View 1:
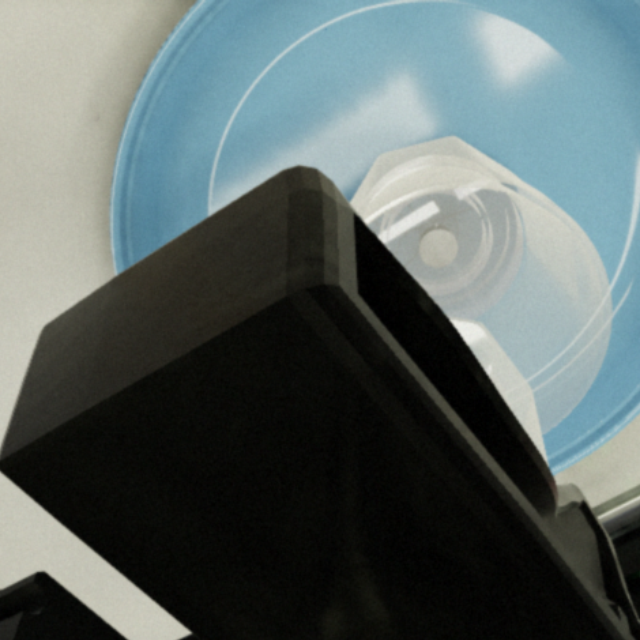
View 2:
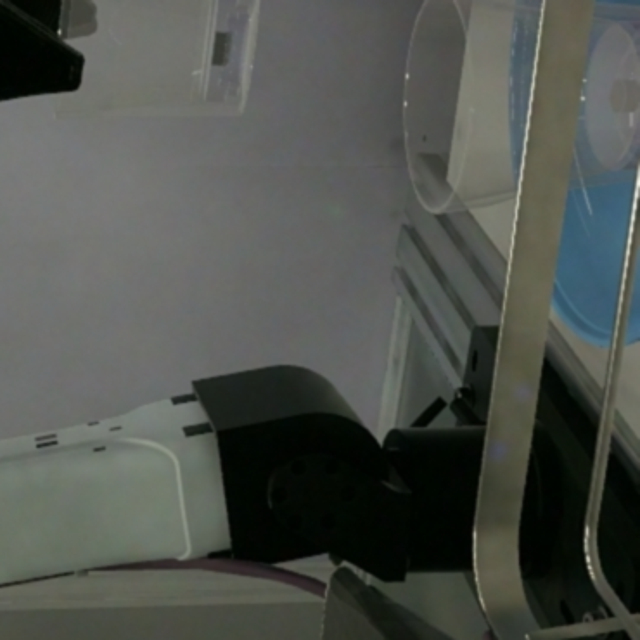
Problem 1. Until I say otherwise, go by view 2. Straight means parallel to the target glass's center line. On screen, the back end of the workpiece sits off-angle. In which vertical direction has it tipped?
Up
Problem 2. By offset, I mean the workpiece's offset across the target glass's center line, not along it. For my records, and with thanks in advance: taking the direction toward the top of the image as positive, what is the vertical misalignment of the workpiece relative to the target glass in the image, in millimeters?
+20.1 mm
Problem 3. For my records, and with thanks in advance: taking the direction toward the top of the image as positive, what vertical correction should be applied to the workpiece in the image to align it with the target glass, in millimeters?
-20.1 mm
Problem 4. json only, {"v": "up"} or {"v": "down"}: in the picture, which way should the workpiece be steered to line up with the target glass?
{"v": "down"}
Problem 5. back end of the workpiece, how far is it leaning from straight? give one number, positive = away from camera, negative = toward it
+7°
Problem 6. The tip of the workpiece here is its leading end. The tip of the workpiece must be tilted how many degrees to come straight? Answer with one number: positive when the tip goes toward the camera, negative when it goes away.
-7°
